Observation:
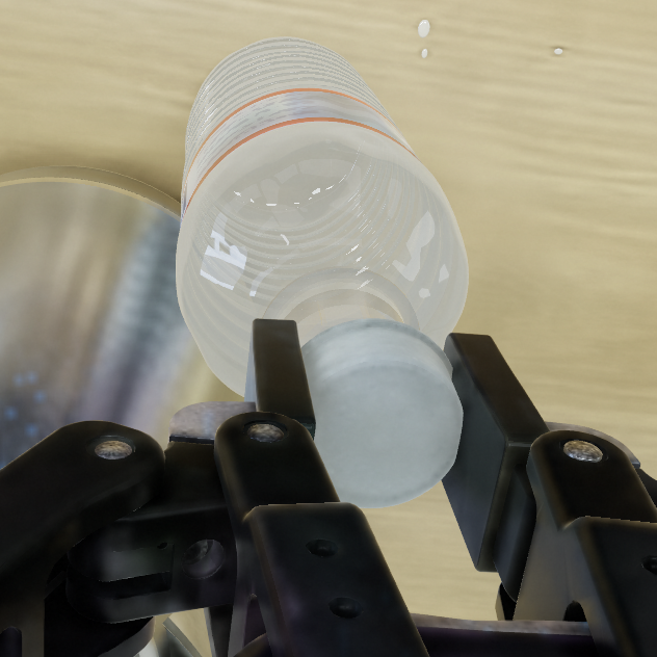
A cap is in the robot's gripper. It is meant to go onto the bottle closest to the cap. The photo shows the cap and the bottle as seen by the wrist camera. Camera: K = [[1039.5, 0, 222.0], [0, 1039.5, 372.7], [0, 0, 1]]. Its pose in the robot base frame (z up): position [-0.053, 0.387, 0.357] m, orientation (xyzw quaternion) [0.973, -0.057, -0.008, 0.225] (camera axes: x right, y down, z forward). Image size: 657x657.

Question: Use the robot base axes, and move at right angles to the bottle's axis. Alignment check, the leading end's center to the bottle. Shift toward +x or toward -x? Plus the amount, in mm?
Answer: -x, 1.4 mm
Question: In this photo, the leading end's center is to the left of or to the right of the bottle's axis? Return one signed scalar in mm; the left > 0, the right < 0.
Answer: -2.0
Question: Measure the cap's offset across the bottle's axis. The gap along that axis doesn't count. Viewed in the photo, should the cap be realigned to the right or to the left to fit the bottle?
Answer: Left
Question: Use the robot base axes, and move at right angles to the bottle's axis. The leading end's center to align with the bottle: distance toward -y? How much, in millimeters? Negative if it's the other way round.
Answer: 3.4
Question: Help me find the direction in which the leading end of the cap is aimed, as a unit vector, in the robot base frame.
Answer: [-0.01, 0.01, -1.00]
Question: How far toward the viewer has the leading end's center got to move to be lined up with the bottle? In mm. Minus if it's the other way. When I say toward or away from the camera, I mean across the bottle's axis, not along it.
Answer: -3.1
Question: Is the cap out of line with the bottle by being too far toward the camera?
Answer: Yes
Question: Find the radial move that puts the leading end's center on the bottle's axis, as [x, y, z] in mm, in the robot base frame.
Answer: [-1.4, -3.4, 0.0]
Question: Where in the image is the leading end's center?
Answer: (366, 400)
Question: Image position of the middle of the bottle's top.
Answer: (345, 370)
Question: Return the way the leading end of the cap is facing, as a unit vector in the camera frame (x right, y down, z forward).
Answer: [-0.02, -0.44, 0.90]
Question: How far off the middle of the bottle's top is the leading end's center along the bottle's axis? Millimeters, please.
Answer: 18.2 mm
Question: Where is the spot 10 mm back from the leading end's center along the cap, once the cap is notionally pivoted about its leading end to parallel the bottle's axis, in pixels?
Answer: (375, 430)
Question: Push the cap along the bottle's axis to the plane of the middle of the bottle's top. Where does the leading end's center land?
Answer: (352, 352)
